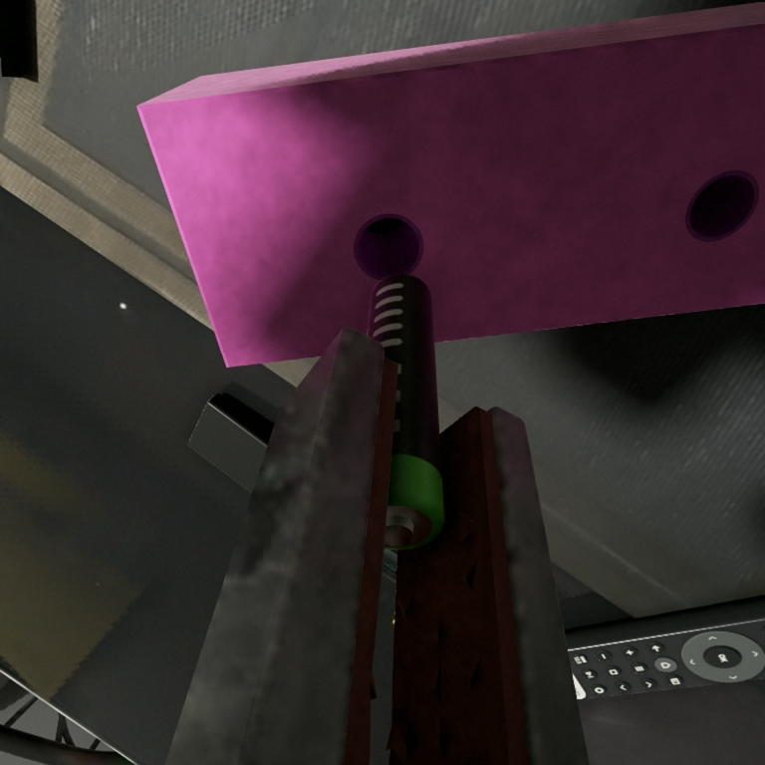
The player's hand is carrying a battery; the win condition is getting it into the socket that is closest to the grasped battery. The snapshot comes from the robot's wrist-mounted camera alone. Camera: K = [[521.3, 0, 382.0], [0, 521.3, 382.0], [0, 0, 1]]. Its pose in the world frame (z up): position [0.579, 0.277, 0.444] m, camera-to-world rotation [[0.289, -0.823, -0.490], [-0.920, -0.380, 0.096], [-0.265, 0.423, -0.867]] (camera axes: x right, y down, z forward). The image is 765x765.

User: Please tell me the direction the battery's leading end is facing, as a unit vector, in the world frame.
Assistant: [0.20, 0.29, -0.94]
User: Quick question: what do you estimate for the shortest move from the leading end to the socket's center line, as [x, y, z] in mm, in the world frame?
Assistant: [-2.1, -0.2, -0.2]
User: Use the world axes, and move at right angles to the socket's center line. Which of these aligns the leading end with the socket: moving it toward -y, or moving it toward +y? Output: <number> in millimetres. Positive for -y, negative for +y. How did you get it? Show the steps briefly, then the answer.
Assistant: Move to the right ≈ -0.7 mm, along [0.45, -0.85, -0.28]
Move away from the viewer ≈ 2.0 mm, along [-0.89, -0.40, -0.21]
y: -0.7 × -0.85 + 2.0 × -0.4 = -0.2 mm
Answer: 0.2
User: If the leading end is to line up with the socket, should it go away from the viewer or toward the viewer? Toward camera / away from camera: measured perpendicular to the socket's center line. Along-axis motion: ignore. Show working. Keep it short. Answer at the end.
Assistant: Leading end at (401, 298), socket at (388, 248)
Gap along the axis ≈ 27.5 mm
Pushed straight in, it lands at (390, 239)
Its miss has a component of 9.2 px toward the viewer
Scale that way ≈ 4.58 px/mm
Offset = 9.2 / 4.58 = 2.0 mm
Answer: Away
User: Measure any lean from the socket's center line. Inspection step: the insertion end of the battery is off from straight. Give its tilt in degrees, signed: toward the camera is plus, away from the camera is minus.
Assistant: 6°
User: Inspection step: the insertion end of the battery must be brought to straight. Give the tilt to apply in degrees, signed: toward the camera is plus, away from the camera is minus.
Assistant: -6°
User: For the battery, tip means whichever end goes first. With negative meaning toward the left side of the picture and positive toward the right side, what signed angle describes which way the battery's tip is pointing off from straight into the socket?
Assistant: +6°
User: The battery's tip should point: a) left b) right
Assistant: a
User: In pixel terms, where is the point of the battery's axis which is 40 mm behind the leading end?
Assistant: (396, 501)
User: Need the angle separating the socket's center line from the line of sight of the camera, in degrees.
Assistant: 22 degrees
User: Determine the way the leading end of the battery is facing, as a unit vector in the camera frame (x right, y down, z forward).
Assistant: [0.04, -0.67, 0.74]
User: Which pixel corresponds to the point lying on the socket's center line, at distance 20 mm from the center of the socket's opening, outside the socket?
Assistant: (395, 290)
